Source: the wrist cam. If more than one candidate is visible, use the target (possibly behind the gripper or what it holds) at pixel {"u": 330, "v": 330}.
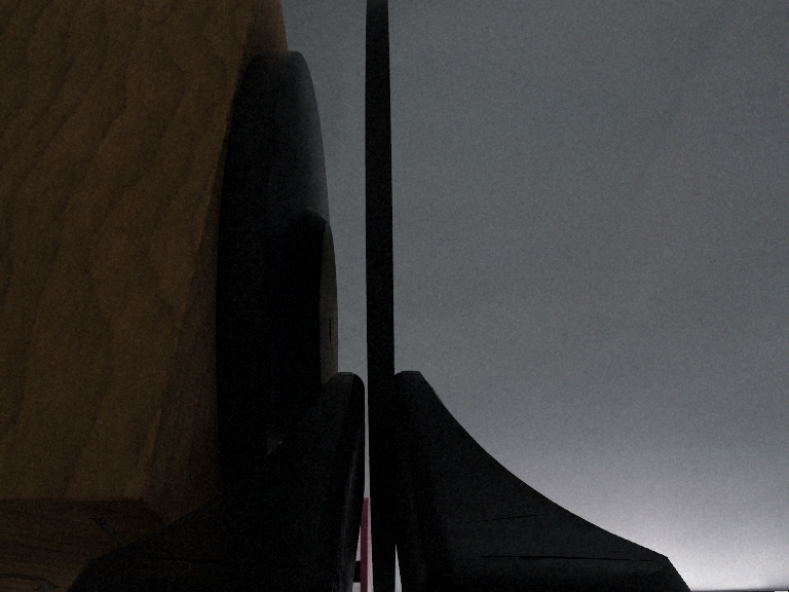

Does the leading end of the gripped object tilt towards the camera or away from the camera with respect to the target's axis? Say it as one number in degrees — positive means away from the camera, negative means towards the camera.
0
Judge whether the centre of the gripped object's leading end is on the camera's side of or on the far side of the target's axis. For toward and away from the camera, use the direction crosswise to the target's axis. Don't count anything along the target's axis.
Camera's side
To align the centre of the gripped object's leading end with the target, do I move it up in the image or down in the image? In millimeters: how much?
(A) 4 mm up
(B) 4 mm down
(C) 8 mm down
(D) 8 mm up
C
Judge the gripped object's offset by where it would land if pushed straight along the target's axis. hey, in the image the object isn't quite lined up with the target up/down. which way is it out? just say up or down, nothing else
up
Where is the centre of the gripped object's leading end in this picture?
[374, 299]
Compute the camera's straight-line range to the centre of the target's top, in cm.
18.2 cm
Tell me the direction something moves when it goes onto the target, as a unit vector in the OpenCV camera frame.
[-1.00, 0.01, -0.02]
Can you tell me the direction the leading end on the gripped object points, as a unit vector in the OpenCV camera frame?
[-1.00, 0.01, -0.02]
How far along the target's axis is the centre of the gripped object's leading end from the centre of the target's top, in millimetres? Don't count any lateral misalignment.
13 mm
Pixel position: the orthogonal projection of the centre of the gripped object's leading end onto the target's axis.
[375, 330]
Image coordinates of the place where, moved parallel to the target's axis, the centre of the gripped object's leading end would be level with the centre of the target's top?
[325, 300]
